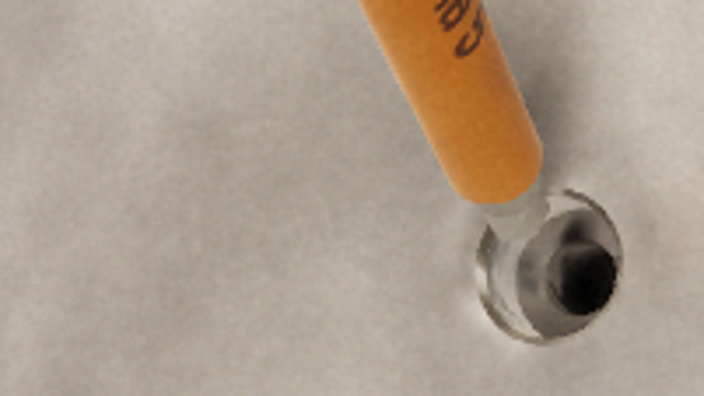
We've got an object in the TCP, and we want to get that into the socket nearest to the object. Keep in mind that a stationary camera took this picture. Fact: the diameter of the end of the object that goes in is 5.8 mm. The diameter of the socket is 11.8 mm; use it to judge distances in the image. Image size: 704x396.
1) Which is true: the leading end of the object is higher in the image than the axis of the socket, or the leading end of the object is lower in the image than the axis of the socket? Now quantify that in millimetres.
Higher, 2.9 mm

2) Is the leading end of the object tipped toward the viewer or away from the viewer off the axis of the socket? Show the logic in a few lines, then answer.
Leading end at (520, 218)
30 mm back along its center line: (444, 50)
If it were straight, that would be at (345, 150)
The difference has a component of 46.4 px toward the viewer
At about 12.44 px/mm, that's 46.4 / 12.44 = 3.7 mm
Its tail end leans asin(3.7 / 30) = 7° that way, so its leading end points away from the viewer
Final answer: Away

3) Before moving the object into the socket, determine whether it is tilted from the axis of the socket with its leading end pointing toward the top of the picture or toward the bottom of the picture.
Down

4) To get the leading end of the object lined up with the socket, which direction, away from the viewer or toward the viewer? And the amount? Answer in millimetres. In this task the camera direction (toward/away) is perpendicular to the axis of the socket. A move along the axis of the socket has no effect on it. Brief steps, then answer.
Leading end at (520, 218), socket at (548, 266)
Gap along the axis ≈ 3.3 mm
Pushed straight in, it lands at (537, 224)
Its miss has a component of 25.3 px away from the viewer
Scale that way ≈ 11.06 px/mm
Offset = 25.3 / 11.06 = 2.3 mm
Final answer: Toward, 2.3 mm

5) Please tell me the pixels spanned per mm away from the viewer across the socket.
11.1

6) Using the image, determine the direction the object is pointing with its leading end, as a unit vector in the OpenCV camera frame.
[0.09, 0.41, 0.91]
